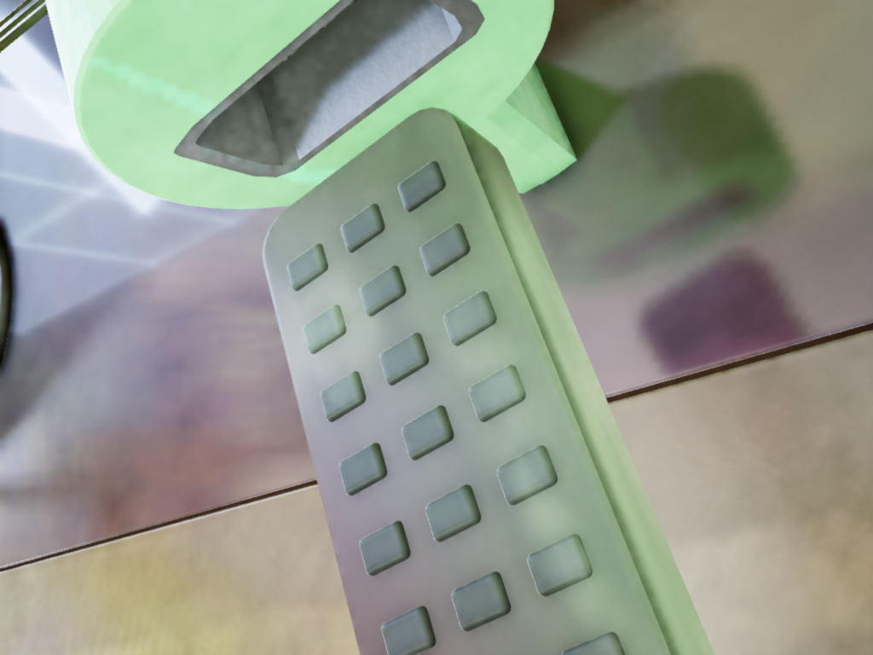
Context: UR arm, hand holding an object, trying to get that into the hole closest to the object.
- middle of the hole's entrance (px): (328, 85)
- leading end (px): (374, 181)
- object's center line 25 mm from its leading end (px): (411, 292)
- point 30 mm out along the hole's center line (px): (377, 224)
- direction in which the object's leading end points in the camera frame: [-0.29, -0.84, 0.46]
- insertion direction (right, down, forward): [-0.32, -0.90, 0.29]
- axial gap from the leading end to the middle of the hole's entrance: 19.9 mm
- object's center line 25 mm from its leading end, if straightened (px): (417, 301)
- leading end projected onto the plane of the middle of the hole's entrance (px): (342, 93)

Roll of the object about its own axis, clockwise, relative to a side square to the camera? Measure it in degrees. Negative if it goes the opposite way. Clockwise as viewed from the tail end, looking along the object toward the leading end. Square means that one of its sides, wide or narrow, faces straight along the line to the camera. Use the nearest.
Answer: -28

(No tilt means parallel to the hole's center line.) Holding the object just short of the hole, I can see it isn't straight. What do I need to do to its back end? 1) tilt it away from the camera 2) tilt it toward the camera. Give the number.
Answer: 1

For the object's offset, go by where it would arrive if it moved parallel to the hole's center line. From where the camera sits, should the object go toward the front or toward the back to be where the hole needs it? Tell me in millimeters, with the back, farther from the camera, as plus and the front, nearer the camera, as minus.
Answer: -4.1 mm

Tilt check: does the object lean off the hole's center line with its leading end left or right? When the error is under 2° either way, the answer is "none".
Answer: none

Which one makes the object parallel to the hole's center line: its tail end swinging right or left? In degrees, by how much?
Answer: 1° right

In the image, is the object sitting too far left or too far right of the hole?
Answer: Right

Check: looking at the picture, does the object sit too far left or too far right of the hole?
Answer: Too far right

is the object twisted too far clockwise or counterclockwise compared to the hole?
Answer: clockwise
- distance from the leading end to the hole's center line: 4.6 mm
